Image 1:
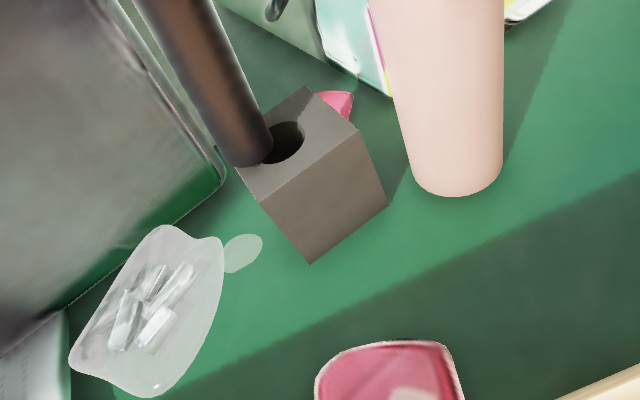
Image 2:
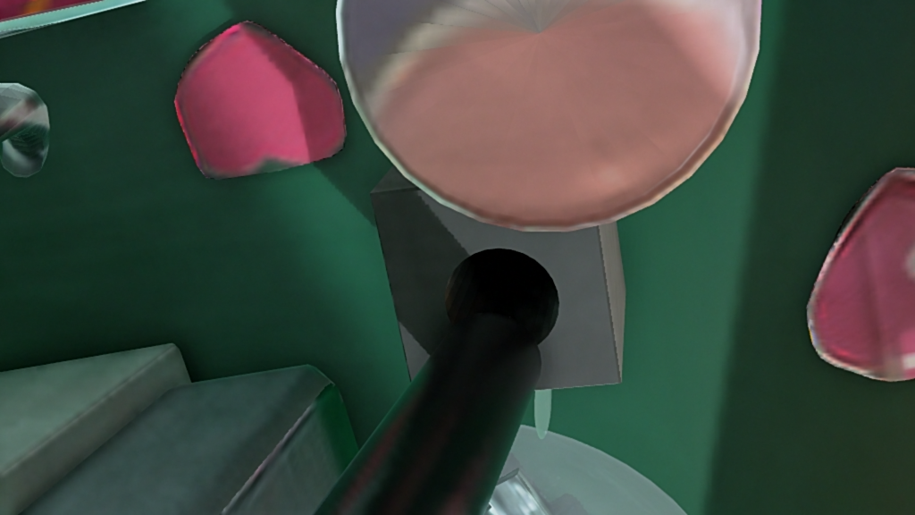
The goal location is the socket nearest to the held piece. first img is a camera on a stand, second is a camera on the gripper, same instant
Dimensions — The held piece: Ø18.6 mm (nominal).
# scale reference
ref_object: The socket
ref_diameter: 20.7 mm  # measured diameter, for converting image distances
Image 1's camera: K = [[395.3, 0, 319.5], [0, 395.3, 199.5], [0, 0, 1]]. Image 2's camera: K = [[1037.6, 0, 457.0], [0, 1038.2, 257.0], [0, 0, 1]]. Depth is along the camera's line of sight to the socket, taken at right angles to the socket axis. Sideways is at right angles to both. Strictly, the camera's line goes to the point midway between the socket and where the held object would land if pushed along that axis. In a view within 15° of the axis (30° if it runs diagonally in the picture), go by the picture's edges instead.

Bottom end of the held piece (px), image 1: (249, 150)
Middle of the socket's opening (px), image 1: (278, 141)
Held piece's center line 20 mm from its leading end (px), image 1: (226, 105)
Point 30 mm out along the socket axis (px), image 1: (236, 75)
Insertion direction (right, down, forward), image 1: [0.35, 0.57, 0.74]
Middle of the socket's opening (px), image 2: (501, 302)
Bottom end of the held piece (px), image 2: (491, 359)
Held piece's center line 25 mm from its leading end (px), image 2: (463, 409)
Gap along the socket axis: 1.7 mm
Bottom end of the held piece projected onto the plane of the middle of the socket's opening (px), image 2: (492, 355)
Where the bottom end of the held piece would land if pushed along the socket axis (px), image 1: (252, 153)

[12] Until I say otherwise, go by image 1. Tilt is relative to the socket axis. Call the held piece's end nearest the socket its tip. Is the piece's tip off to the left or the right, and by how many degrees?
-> The left, 7.4°

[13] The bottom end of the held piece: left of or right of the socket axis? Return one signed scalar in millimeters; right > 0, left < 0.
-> -10.4

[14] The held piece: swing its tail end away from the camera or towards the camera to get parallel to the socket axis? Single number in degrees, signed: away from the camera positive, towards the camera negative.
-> -1.7

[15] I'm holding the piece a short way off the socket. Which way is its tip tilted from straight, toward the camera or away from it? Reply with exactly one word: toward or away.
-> toward
